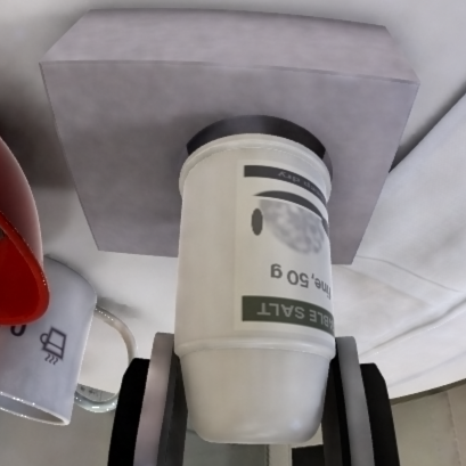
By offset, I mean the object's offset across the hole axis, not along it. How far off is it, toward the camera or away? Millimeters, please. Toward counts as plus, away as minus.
+3.1 mm
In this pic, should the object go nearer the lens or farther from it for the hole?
Farther
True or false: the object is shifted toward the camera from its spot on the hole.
True
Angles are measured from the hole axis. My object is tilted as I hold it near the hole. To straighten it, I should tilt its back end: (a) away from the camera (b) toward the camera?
b
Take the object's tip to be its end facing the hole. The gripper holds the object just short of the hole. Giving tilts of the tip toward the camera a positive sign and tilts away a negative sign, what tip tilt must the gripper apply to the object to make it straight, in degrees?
-8°
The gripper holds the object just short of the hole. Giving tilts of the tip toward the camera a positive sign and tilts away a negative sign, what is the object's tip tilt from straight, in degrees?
+8°
